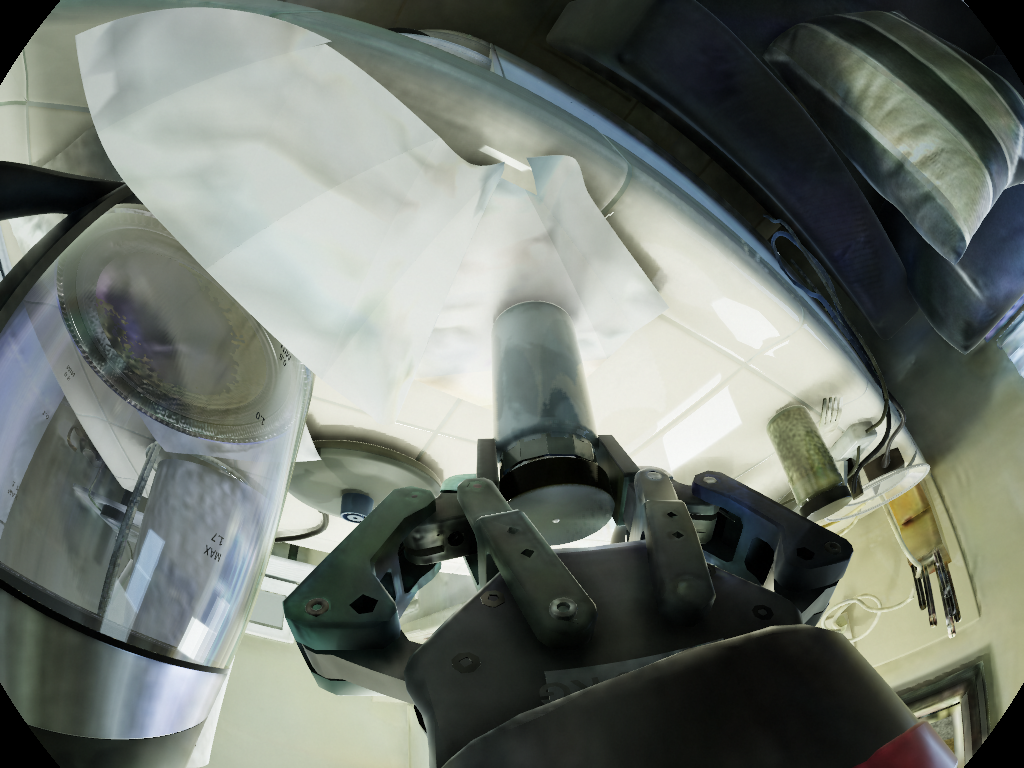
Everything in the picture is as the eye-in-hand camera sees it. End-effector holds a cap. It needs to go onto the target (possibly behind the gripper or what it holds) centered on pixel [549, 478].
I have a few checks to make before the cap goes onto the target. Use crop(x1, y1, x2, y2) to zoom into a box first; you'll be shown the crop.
crop(440, 380, 610, 550)
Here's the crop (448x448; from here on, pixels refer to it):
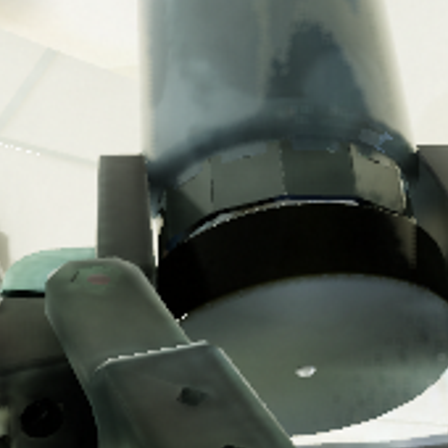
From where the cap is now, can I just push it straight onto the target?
No. Tilt the cap's rear end 8 degrees away from the camera, pivoting on its leading end. Then guide it straight on.
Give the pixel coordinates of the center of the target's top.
(289, 259)
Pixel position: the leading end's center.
(294, 296)
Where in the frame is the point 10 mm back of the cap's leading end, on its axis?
(303, 355)
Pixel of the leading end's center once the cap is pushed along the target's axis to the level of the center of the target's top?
(290, 259)
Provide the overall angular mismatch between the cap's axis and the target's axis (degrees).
9 degrees
